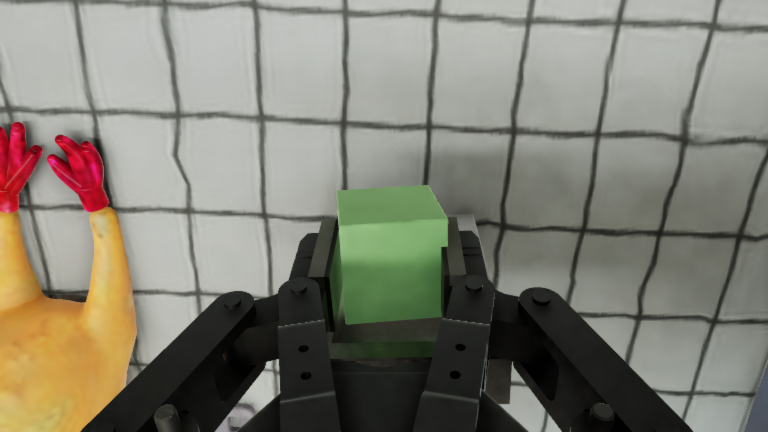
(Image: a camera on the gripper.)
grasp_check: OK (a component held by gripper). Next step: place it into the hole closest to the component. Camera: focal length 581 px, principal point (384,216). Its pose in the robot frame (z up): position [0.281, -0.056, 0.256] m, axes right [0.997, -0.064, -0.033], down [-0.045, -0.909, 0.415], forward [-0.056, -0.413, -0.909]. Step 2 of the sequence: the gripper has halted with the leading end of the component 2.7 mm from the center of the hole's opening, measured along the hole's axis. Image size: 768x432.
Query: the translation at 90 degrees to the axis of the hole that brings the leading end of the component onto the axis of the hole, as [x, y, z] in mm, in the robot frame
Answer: [0.0, 0.0, 3.9]

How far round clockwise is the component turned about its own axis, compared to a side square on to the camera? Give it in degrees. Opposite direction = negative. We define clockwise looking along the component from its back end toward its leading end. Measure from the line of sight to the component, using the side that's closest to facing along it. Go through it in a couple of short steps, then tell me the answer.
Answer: Across its leading end, its midline runs from (343,298) to (437,291)
Square to the camera, that would run from (343,296) to (438,293)
So it's rolled about 5° anticlockwise
=> -5

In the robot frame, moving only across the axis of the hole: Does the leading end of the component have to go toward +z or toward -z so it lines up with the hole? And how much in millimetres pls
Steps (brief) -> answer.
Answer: Move to the right ≈ -0.2 mm, along [1.00, -0.02, -0.05]
Move further from the camera ≈ -3.9 mm, along [-0.05, 0.00, -1.00]
z: -0.2 × -0.05 + -3.9 × -1.0 = 3.9 mm
=> +z, 3.9 mm

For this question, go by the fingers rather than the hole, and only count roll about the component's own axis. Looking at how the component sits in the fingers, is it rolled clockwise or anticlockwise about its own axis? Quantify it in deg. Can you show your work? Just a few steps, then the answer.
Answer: Across its leading end, its midline runs from (343,298) to (437,291)
Square in the fingers, that would run from (343,295) to (438,294)
So it's rolled about 8° anticlockwise
=> Anticlockwise, 8 degrees

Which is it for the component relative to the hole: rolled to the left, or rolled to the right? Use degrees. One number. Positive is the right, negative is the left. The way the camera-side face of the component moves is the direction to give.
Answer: 7

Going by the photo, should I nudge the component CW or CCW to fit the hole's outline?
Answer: Nudge it 7° CW.

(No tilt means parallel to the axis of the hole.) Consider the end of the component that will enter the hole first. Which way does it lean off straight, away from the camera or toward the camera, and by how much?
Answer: Toward the camera, 4°

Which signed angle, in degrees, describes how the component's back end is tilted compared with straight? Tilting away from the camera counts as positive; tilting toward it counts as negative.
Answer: +4°

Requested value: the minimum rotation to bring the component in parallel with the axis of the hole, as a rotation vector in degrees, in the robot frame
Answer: [4, 0, 1]

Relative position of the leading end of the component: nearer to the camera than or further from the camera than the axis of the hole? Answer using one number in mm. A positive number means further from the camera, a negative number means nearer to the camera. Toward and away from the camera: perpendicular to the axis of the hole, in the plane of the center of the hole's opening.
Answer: 3.9
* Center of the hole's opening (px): (390,307)
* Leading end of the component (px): (390,295)
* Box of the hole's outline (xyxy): [331, 277, 448, 343]
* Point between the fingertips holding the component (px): (389,248)
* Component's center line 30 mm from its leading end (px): (388,218)
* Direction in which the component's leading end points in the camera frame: [0.03, 0.94, 0.35]
